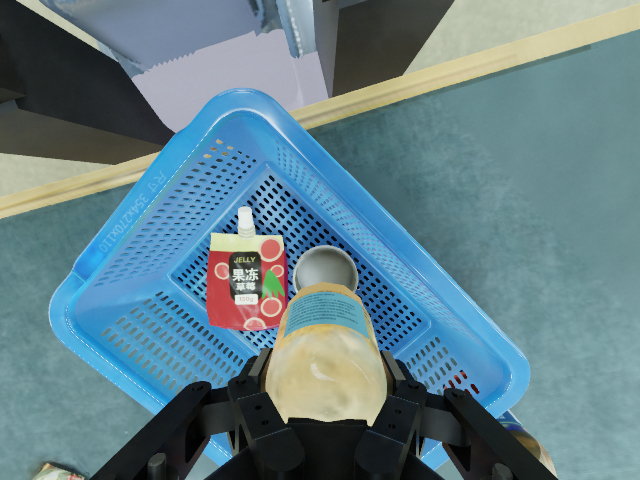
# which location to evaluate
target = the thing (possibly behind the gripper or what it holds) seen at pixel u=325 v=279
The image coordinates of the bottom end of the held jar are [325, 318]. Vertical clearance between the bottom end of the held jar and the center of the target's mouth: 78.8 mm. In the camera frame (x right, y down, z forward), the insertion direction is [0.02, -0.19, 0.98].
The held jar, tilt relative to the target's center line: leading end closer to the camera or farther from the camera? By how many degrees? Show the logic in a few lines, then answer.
Leading end at [325, 318]
50 mm back along its center line: [325, 367]
If it were straight, that would be at [326, 358]
The difference has a component of 9.9 px farther from the camera
At about 1.5 px/mm, that's 9.9 / 1.5 = 6.6 mm
Its back end leans asin(6.6 / 50) = 8° that way, so its leading end points closer to the camera
Answer: 8° closer

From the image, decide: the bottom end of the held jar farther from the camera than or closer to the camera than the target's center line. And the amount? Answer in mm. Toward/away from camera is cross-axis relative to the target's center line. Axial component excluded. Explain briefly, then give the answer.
Leading end at [325, 318], target at [325, 279]
Gap along the axis ≈ 78.8 mm
Pushed straight in, it lands at [325, 282]
Its miss has a component of 3.3 px farther from the camera
Scale that way ≈ 0.9 px/mm
Offset = 3.3 / 0.9 = 3.7 mm
Answer: 3.7 mm farther

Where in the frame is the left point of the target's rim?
[294, 279]

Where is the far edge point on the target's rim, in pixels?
[325, 308]

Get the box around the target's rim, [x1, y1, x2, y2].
[295, 250, 355, 307]

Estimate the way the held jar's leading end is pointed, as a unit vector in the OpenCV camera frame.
[0.02, -0.32, 0.95]
